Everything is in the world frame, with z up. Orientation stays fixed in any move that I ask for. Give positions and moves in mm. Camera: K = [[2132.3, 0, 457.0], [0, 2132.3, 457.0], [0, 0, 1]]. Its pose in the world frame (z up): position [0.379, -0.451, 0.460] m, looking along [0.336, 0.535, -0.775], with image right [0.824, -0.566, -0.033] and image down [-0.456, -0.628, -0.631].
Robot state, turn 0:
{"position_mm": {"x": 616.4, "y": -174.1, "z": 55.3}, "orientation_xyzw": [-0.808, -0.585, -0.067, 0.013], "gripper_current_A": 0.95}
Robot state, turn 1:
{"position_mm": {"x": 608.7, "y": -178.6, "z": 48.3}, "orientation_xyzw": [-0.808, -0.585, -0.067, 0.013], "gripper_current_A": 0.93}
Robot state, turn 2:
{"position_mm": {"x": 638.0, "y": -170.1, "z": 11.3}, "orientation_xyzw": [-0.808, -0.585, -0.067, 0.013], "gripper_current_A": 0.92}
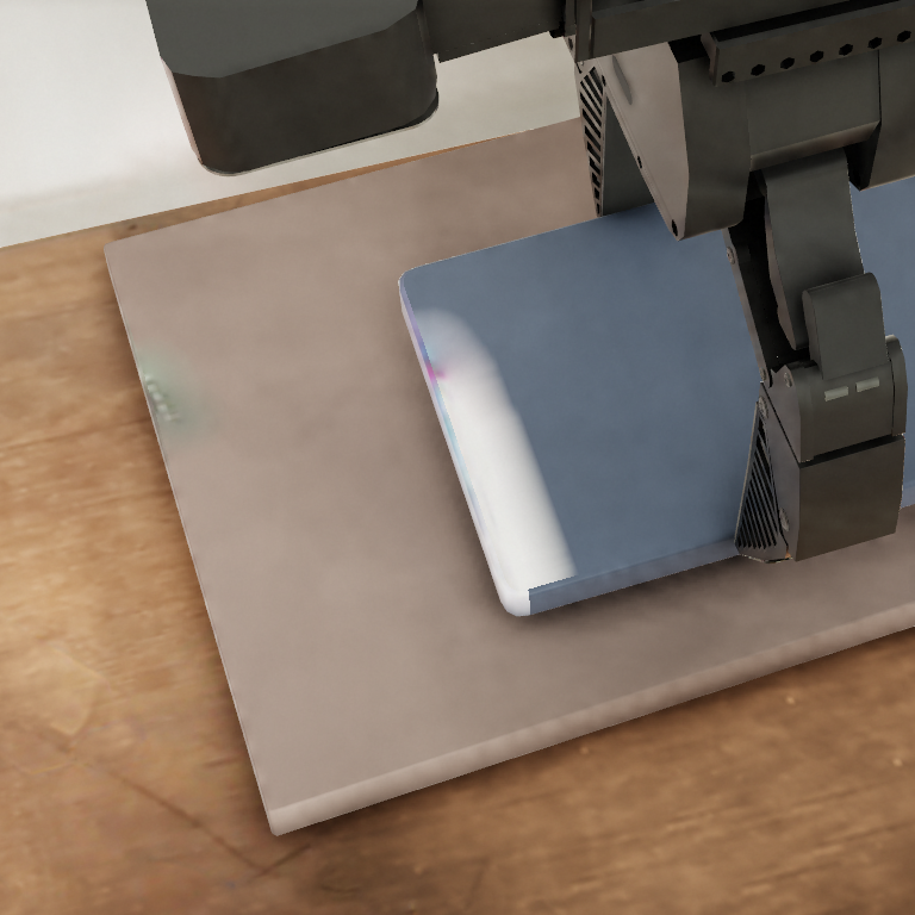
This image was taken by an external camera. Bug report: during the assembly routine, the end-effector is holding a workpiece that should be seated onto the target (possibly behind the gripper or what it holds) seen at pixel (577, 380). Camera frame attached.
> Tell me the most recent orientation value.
[-0.808, -0.585, -0.067, 0.013]

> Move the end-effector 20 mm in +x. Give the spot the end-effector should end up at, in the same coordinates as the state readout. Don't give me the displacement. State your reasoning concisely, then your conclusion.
Now at {"x": 638.0, "y": -170.1, "z": 11.3}
Move by {"x": 20.0, "y": 0.0, "z": 0.0}
x: 638.0 + 20.0 = 658.0
y: -170.1 + 0.0 = -170.1
z: 11.3 + 0.0 = 11.3
Answer: {"x": 658.0, "y": -170.1, "z": 11.3}

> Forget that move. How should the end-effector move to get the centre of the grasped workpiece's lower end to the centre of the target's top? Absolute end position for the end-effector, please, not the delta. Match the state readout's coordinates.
{"x": 615.3, "y": -137.9, "z": -4.0}
